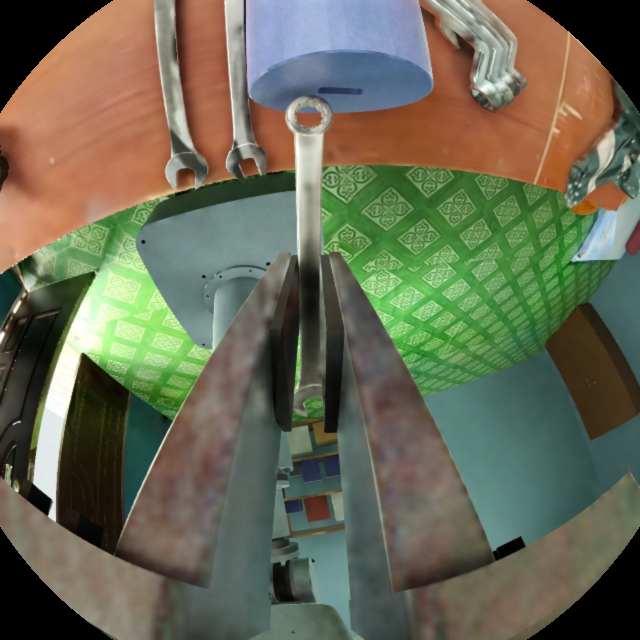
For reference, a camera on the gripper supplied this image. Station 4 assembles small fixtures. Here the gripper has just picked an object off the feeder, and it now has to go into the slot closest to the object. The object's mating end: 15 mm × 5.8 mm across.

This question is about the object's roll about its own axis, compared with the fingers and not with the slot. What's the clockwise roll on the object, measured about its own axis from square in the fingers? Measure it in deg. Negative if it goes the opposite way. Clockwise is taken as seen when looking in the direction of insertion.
7
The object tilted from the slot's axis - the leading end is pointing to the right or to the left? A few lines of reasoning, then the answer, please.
Leading end at x=309, y=96
50 mm back along its center line: x=309, y=240
If it were straight, that would be at x=319, y=239
The difference has a component of 9.3 px to the left
At about 2.95 px/mm, that's 9.3 / 2.95 = 3.2 mm
Its tail end leans asin(3.2 / 50) = 4° that way, so its leading end points to the right
So: right
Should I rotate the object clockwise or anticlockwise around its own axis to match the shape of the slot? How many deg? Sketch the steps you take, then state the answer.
Across its leading end, its midline runs from x=295, y=96 to x=323, y=96
Matched to the slot, that would run from x=295, y=96 to x=323, y=97
So it's rolled about 1° anticlockwise
So: clockwise, 1 degree
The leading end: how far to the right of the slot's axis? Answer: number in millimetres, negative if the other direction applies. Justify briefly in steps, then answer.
Leading end at x=309, y=96, slot at x=341, y=90
Gap along the axis ≈ 3.0 mm
Pushed straight in, it lands at x=308, y=88
Its miss has a component of 32.3 px to the left
Scale that way ≈ 3.08 px/mm
Offset = 32.3 / 3.08 = 10.5 mm
So: -10.5
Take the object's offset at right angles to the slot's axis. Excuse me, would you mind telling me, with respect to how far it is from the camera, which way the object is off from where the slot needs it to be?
Too near the camera
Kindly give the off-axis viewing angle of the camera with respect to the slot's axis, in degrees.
69 degrees
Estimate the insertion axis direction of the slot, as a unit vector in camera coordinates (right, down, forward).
[-0.06, -0.87, -0.48]
